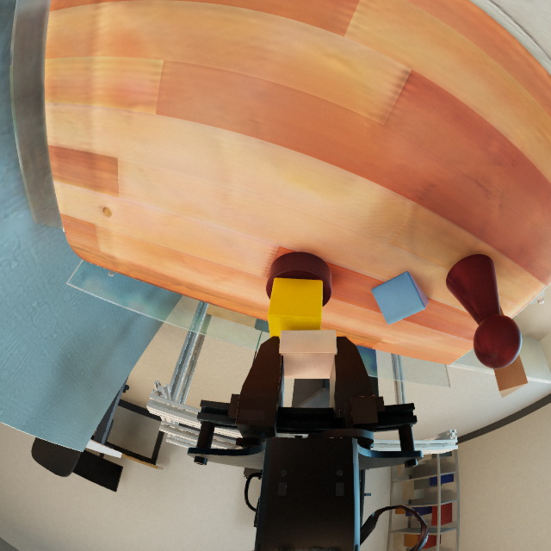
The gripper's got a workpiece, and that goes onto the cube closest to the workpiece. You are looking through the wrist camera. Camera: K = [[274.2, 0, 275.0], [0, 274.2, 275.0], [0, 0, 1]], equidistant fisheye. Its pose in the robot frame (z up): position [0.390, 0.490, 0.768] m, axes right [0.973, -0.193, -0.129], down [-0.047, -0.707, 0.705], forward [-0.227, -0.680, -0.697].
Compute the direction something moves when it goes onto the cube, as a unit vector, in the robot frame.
[0.00, 0.00, -1.00]
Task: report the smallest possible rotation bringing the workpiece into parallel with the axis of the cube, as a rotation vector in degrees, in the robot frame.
[3, -4, 0]
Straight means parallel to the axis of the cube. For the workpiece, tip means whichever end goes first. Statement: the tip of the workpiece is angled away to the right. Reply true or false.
false
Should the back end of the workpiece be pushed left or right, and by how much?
Left, 3°
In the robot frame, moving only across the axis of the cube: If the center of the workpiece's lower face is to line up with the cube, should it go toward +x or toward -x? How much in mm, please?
-x, 7.4 mm
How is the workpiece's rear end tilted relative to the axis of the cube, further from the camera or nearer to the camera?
Nearer
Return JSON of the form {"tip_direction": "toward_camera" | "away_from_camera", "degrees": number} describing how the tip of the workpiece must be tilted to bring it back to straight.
{"tip_direction": "toward_camera", "degrees": 3}
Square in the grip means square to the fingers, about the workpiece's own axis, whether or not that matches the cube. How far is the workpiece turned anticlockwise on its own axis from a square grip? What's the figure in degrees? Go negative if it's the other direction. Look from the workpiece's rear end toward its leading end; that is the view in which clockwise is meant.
2
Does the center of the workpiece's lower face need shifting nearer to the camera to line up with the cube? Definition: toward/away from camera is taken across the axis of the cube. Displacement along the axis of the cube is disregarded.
Yes
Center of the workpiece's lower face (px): [308, 344]
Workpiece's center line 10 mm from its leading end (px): [308, 360]
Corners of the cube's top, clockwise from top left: [266, 315], [322, 319], [318, 347], [270, 343]
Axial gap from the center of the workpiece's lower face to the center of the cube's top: 4.6 mm
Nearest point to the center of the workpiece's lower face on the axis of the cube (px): [293, 339]
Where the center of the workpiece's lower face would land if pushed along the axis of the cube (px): [308, 337]
